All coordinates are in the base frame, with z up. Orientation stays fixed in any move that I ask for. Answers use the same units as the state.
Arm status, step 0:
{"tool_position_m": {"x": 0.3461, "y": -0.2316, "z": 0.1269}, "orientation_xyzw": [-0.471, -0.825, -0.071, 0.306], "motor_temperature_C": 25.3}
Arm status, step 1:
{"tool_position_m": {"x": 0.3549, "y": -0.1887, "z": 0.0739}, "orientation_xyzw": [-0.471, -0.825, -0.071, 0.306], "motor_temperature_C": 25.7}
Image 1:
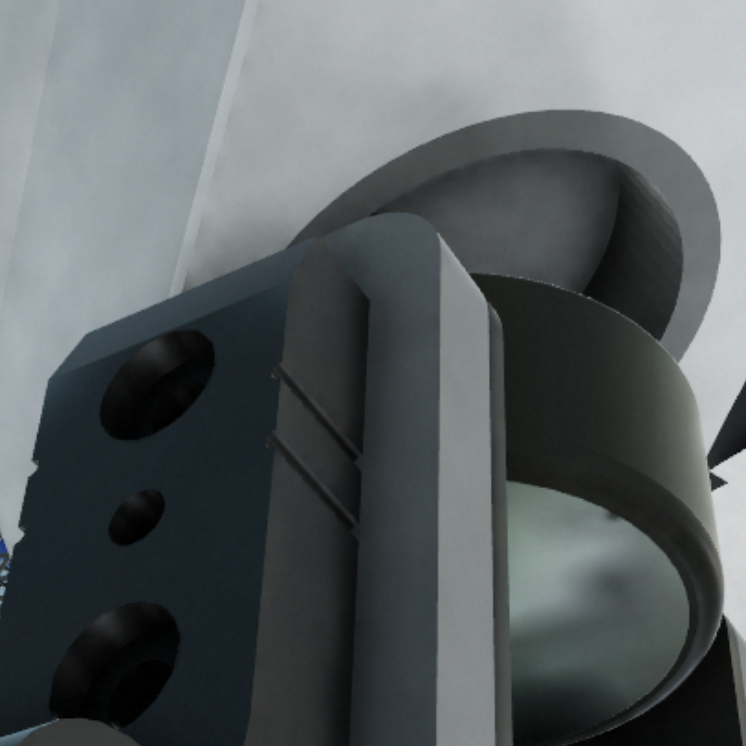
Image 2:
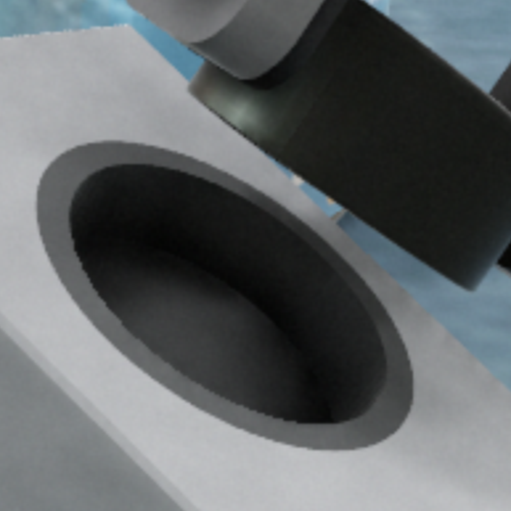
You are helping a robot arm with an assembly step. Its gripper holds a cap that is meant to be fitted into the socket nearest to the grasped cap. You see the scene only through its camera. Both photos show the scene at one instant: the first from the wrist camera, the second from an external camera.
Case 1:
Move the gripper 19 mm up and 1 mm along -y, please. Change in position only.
{"x": 0.0000, "y": -0.0010, "z": 0.0190}

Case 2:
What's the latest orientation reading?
[-0.471, -0.825, -0.071, 0.306]
